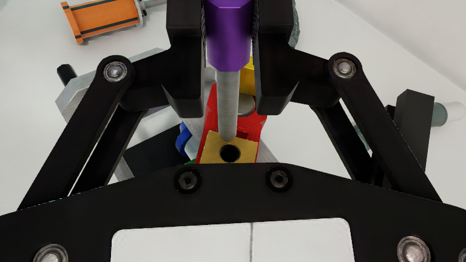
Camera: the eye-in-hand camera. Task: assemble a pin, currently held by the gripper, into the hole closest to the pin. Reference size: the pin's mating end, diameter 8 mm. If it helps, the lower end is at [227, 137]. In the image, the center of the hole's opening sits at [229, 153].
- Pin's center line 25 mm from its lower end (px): [227, 105]
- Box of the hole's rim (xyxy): [219, 144, 239, 162]
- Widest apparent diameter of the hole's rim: 19 px
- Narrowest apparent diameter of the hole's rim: 17 px
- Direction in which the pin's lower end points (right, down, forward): [-0.02, 0.51, 0.86]
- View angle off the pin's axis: 29°
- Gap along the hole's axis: 3.8 mm
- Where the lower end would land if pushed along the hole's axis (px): [226, 141]
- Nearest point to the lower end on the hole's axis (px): [230, 149]
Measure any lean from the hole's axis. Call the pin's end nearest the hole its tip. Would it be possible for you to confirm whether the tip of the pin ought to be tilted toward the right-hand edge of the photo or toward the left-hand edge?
It ought to be tilted toward the left-hand edge.
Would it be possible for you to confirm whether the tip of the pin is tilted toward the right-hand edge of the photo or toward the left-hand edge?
It is tilted toward the right-hand edge.
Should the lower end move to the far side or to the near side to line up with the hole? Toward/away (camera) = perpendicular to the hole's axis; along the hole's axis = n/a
Near side
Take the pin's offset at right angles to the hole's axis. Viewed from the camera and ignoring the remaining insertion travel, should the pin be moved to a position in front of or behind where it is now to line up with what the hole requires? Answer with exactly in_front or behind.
in_front
